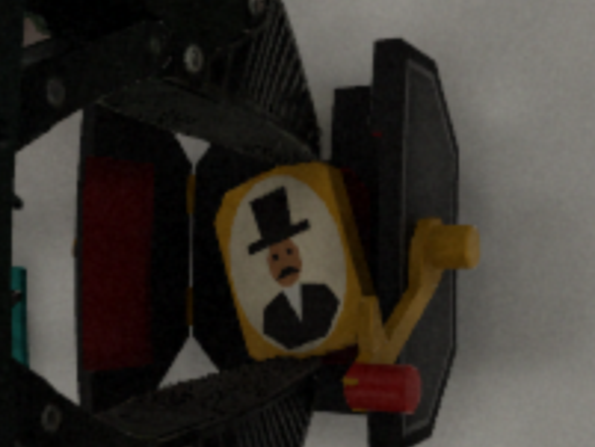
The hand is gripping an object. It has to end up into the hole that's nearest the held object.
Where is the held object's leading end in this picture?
[300, 263]

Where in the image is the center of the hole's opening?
[300, 265]

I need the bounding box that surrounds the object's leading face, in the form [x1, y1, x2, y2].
[224, 148, 388, 374]

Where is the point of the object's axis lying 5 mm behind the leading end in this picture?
[289, 263]

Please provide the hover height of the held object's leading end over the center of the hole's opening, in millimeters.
3.5 mm

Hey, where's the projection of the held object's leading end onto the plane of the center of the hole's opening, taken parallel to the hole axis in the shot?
[307, 263]

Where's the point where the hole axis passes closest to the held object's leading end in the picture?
[293, 265]

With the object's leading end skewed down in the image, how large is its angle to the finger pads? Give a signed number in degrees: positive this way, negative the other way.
0

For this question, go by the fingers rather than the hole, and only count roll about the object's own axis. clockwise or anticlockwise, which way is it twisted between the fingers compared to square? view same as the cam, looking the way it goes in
anticlockwise

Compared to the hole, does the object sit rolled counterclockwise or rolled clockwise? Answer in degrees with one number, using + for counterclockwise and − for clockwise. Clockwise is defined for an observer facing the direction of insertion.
19

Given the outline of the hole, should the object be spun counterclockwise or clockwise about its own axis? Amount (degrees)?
clockwise, 19 degrees

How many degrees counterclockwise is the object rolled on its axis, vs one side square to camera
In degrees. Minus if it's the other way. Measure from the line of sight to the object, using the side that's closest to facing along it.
20

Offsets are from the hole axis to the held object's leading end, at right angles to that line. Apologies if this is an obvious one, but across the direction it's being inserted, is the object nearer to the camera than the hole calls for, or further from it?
nearer

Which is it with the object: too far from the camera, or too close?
Too close to the camera, 2.2 mm.
